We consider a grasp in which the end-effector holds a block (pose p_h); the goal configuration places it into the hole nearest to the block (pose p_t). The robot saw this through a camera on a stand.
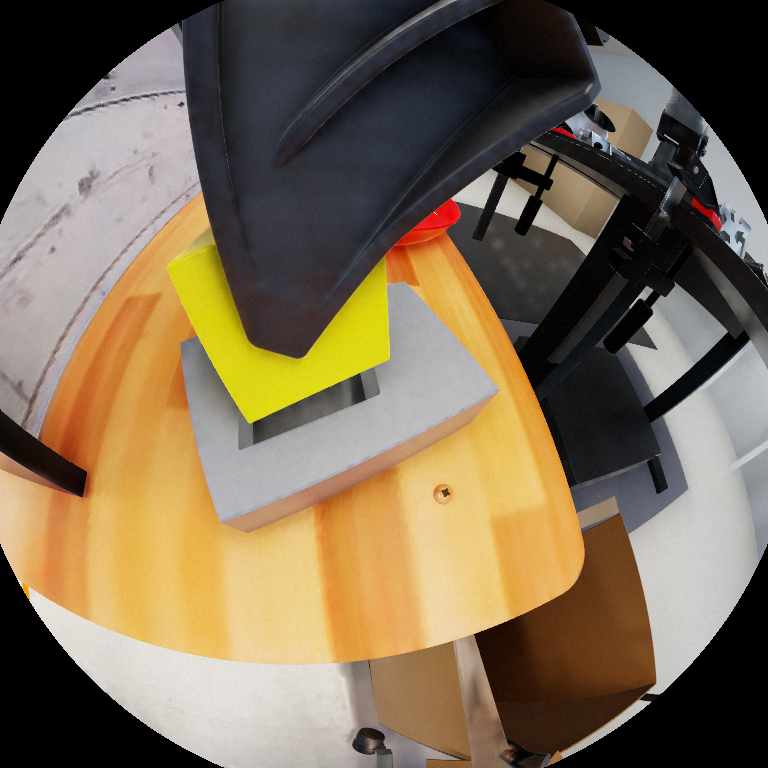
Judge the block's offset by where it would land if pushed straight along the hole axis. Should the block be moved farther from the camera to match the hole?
No

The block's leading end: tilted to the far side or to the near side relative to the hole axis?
Near side
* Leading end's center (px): x=318, y=353
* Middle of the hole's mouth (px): x=307, y=371
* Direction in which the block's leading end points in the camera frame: [0.05, 0.69, 0.73]
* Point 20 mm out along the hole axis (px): x=306, y=321
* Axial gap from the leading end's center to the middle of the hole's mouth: 0.0065 m
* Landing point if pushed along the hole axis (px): x=318, y=367
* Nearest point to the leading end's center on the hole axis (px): x=307, y=357
